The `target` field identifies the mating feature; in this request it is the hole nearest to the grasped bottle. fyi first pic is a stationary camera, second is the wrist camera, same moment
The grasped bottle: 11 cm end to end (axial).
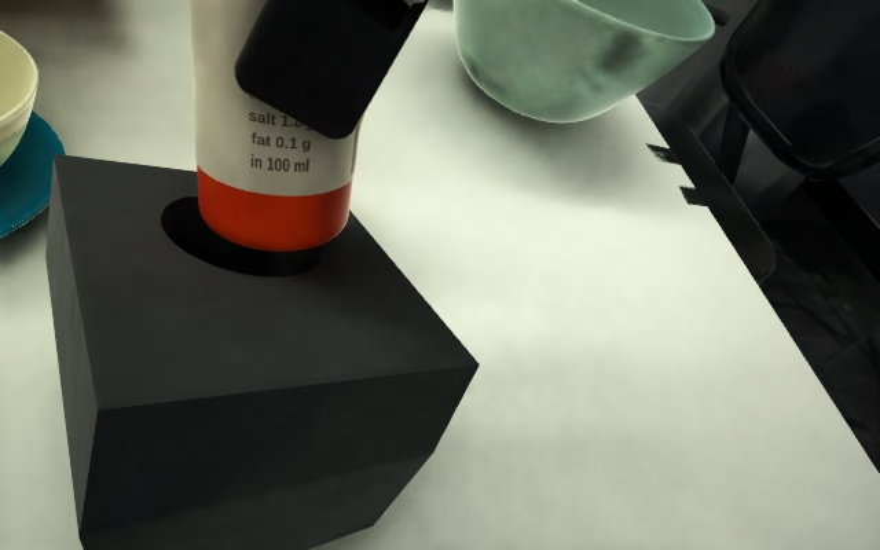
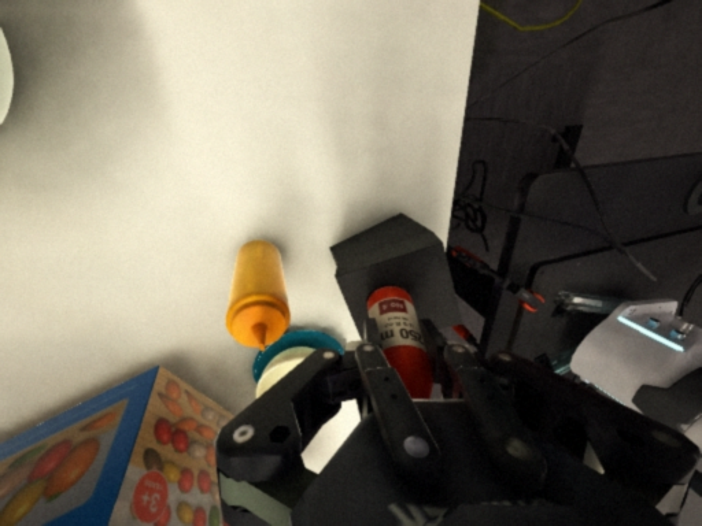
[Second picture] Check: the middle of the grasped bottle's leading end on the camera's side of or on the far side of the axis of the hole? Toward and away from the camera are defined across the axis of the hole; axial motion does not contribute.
camera's side

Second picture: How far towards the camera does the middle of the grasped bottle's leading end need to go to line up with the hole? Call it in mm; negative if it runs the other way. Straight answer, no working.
-5.6

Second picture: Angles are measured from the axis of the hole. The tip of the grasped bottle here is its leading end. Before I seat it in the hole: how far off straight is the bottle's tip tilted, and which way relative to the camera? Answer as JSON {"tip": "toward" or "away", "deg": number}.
{"tip": "toward", "deg": 12}

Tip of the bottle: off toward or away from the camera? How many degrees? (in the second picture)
Toward, 12°

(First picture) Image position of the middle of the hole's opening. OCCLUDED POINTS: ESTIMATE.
(246, 232)

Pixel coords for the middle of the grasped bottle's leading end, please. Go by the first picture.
(275, 220)

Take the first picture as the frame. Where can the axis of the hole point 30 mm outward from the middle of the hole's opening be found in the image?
(278, 108)

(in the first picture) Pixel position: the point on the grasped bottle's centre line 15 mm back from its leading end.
(278, 160)

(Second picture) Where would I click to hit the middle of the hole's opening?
(389, 305)

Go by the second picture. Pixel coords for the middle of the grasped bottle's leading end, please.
(388, 301)

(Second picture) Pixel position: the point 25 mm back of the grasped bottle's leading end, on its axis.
(393, 326)

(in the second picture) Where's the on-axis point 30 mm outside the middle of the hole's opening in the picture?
(393, 328)

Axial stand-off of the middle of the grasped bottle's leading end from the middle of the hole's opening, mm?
4.2 mm

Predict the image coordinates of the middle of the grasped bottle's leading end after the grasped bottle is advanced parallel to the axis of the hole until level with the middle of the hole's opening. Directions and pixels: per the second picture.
(387, 298)

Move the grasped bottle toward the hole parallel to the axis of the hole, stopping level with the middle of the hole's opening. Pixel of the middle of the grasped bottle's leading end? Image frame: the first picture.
(271, 235)
